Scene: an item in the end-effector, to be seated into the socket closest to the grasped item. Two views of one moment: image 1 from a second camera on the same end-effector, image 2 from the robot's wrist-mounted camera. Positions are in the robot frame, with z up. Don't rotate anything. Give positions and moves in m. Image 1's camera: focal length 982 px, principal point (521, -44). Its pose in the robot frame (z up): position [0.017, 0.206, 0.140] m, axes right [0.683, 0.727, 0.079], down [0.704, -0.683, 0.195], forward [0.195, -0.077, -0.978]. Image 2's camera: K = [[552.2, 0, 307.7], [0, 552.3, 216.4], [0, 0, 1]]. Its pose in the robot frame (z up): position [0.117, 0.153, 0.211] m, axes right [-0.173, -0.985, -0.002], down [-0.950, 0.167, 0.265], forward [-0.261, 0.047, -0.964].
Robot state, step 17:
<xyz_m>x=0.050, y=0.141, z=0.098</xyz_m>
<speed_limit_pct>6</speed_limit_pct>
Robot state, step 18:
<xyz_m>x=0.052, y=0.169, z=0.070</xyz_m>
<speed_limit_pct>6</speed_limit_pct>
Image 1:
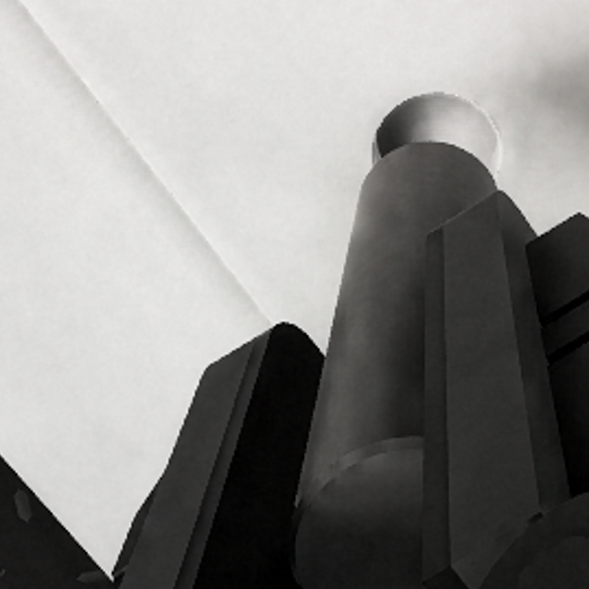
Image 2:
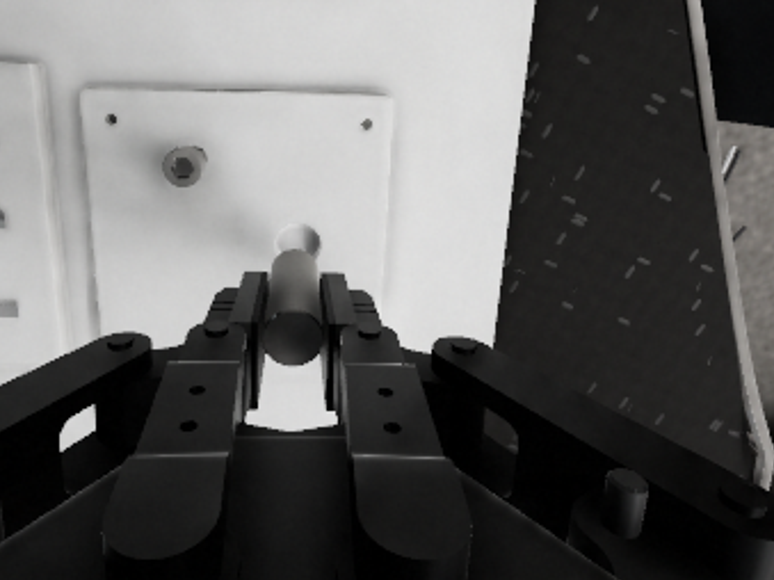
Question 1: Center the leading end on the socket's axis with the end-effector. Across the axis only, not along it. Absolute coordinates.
x=0.054, y=0.168, z=0.070

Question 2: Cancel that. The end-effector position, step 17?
x=0.050, y=0.141, z=0.098
